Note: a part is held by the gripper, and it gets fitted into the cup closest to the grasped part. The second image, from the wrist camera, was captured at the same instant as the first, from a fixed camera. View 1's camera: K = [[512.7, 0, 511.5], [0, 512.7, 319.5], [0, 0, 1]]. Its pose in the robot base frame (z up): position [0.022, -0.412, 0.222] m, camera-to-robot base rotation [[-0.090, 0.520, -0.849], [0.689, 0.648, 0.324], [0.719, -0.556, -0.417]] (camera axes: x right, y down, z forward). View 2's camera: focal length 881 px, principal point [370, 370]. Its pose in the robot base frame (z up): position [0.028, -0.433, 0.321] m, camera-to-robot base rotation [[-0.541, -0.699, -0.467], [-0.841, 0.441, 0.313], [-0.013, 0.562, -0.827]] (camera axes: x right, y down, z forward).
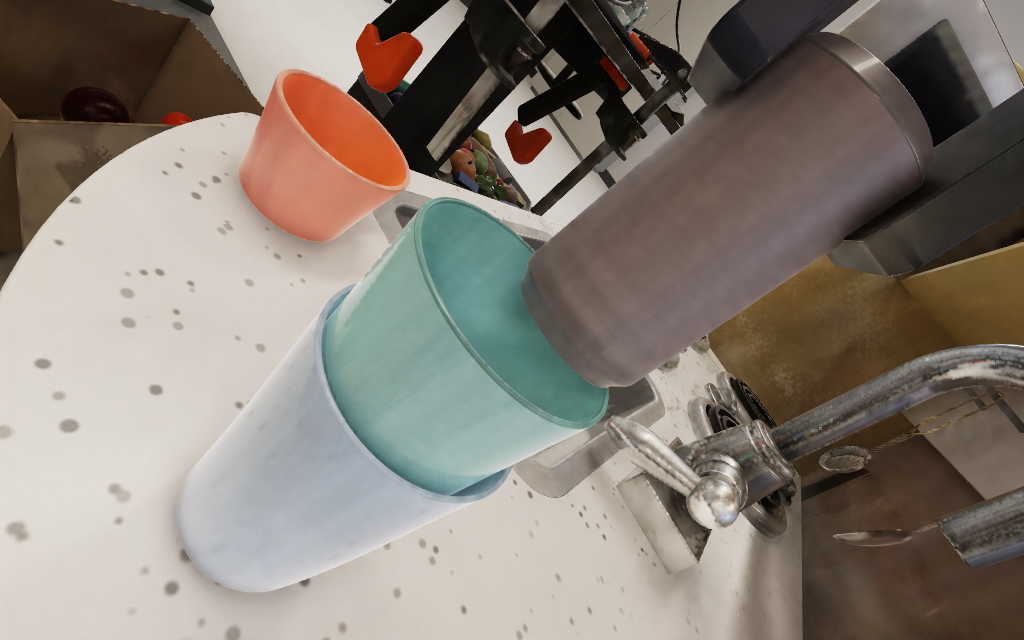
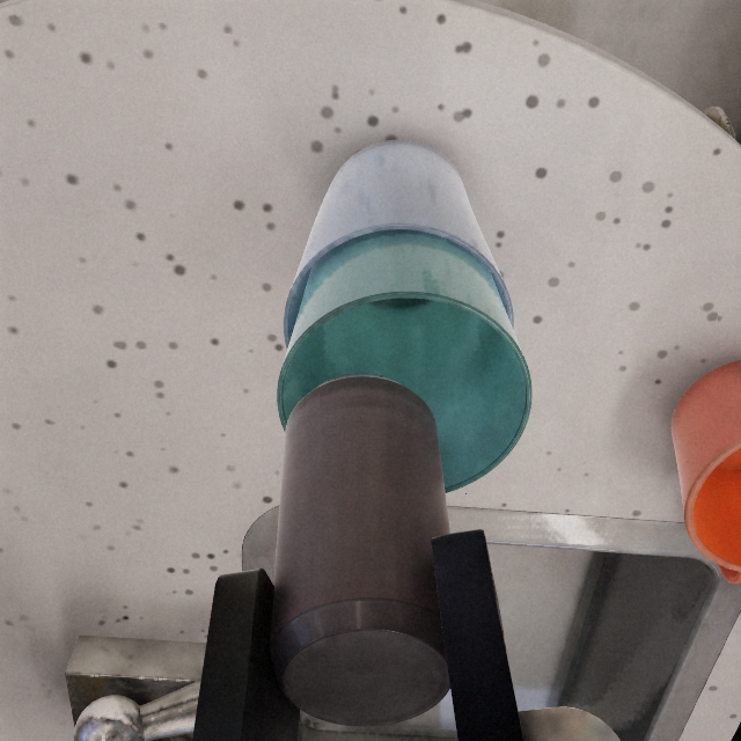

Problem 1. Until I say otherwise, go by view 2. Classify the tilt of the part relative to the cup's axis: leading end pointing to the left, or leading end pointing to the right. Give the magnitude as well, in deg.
2 degrees left
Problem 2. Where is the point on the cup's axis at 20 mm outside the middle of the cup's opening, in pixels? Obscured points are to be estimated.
[406, 473]
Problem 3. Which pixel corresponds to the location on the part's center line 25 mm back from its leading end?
[363, 524]
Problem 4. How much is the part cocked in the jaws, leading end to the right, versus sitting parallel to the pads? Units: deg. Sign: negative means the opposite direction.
-1
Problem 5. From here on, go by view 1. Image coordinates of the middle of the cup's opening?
[522, 305]
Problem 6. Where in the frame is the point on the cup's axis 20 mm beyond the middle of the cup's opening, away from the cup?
[612, 234]
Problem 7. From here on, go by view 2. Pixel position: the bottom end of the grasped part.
[361, 422]
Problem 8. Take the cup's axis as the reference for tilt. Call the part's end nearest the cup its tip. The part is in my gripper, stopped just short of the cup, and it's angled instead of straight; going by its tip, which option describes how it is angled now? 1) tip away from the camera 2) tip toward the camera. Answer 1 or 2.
2
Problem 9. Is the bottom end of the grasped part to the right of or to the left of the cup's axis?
Left
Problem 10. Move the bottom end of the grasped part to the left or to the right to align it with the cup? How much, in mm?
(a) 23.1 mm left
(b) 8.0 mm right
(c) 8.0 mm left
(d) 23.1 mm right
b
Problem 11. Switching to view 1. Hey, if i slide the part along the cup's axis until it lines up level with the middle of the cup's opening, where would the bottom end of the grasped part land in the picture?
[550, 341]
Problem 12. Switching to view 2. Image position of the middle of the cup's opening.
[403, 403]
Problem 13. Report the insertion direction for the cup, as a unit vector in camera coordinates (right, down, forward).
[0.01, -0.56, 0.83]
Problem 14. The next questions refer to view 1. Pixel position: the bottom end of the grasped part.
[566, 330]
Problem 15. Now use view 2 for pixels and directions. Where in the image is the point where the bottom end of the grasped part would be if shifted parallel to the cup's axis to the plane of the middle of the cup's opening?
[361, 411]
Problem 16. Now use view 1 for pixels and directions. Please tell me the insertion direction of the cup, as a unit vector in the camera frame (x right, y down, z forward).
[-0.72, 0.56, 0.42]
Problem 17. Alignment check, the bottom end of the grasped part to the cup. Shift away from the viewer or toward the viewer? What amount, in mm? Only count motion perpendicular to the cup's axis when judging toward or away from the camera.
0.6 mm toward
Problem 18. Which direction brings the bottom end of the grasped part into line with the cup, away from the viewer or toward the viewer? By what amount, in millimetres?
0.6 mm toward
